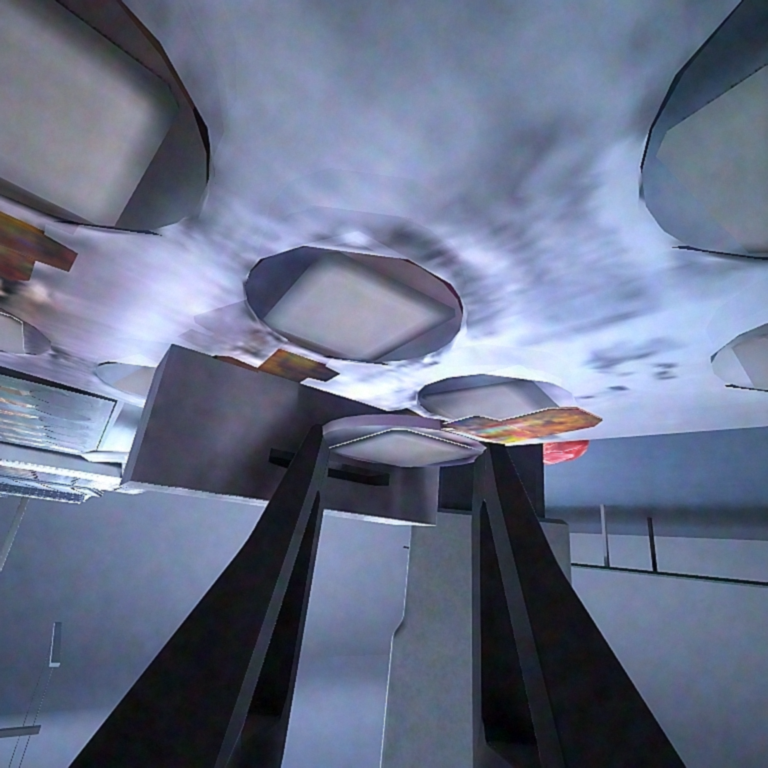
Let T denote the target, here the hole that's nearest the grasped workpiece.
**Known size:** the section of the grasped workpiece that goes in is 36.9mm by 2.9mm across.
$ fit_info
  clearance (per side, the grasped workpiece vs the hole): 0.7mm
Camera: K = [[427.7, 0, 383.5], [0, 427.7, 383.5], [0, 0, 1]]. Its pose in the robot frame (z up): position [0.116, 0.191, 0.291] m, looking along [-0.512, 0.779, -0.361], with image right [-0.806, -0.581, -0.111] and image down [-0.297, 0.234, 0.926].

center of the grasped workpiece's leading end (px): x=359, y=456
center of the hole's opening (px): x=334, y=469
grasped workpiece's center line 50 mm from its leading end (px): x=490, y=429
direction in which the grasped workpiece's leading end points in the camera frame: [-0.56, 0.24, 0.80]
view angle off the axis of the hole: 29°
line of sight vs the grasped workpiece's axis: 31°
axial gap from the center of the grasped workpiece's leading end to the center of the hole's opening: 1.7 mm
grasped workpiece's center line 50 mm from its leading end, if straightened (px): x=495, y=429
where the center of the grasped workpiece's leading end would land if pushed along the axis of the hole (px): x=356, y=456

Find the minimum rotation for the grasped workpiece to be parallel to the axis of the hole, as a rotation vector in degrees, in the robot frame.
[0, 0, -2]

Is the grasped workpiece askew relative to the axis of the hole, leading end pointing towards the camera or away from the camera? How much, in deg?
away, 2°

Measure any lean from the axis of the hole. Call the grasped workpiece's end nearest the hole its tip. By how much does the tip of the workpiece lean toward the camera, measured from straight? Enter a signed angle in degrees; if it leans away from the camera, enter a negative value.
-2°

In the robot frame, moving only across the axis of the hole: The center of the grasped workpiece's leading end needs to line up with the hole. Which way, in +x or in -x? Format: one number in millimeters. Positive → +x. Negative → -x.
6.7

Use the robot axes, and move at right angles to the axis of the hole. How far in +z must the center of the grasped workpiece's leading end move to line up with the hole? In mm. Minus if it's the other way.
5.2

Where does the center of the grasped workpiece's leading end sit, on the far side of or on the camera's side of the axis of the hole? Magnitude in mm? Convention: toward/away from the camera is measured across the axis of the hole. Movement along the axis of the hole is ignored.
far side, 8.1 mm

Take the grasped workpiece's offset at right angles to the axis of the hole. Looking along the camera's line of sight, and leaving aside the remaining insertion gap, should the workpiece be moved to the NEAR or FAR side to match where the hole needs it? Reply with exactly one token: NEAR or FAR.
NEAR

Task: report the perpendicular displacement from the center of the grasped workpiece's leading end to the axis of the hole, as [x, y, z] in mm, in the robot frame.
[6.7, 0.0, 5.2]
